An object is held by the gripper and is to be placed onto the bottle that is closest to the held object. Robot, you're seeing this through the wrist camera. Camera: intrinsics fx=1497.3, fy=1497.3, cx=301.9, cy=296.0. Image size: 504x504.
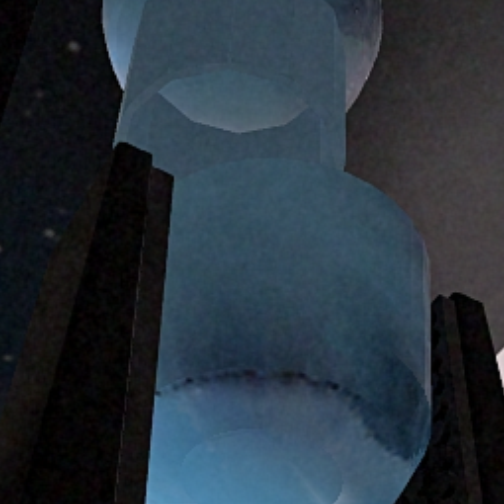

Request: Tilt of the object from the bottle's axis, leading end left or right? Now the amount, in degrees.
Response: 1° right
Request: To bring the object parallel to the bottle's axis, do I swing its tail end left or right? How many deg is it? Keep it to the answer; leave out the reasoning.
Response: 1° right
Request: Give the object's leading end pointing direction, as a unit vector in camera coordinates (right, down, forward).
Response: [0.04, -0.72, 0.69]
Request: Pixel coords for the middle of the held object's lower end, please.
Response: (277, 274)
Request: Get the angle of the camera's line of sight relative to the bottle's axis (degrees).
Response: 36
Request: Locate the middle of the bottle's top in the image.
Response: (228, 161)
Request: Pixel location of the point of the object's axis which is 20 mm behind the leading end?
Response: (268, 394)
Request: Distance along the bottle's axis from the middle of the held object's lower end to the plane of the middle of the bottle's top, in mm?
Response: 26.5 mm
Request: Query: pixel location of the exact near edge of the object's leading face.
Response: (288, 158)
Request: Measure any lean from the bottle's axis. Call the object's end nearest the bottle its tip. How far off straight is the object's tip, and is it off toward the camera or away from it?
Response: 5°, toward the camera
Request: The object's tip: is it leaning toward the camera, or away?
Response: toward
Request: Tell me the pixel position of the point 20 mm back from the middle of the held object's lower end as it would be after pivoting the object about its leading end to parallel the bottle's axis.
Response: (271, 384)
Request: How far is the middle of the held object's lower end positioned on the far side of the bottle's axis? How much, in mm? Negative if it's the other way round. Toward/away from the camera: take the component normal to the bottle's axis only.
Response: -2.3
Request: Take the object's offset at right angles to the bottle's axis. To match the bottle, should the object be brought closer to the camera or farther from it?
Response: Farther
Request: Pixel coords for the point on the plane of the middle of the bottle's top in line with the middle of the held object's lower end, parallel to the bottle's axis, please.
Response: (283, 152)
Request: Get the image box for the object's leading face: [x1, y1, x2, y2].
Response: [125, 158, 429, 374]
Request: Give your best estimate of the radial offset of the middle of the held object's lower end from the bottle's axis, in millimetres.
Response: 8.0
